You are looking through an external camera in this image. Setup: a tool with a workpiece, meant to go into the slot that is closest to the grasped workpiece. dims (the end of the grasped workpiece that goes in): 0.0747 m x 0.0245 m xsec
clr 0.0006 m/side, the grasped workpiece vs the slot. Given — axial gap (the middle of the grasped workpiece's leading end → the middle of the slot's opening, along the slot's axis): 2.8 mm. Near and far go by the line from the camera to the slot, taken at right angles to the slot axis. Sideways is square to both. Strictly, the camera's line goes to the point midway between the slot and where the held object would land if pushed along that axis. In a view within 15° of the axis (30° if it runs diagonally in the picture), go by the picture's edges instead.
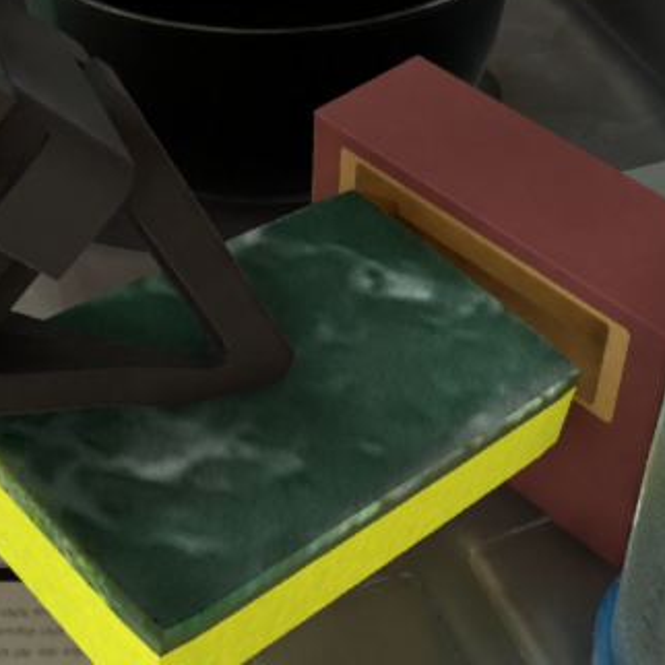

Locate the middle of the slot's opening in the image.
(470, 280)
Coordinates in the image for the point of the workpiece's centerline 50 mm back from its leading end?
(293, 397)
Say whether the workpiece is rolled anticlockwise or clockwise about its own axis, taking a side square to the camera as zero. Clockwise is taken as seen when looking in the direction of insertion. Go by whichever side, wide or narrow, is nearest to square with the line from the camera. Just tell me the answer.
Anticlockwise
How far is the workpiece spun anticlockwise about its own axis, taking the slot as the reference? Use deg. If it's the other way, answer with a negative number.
-4
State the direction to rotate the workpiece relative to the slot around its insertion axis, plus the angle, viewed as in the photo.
counterclockwise, 4°
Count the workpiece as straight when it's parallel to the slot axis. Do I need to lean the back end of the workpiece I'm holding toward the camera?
No.
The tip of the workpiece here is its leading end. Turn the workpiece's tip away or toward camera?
toward
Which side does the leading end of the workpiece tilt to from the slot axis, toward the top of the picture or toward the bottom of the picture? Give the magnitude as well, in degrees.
Down, 5°
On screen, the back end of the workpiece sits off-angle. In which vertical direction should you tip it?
Down
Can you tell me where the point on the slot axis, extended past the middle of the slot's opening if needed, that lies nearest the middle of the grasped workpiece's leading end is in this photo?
(462, 285)
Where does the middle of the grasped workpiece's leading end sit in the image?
(454, 309)
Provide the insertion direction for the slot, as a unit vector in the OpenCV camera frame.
[0.67, -0.42, 0.62]
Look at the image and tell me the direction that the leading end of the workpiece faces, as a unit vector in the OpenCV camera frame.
[0.68, -0.30, 0.67]
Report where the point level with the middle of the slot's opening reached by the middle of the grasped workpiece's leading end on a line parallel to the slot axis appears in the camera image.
(462, 303)
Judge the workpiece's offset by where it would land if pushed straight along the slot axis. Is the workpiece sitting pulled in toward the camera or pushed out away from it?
Pushed out away from the camera, 8.0 mm.
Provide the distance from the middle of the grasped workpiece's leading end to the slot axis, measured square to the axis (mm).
8.7 mm
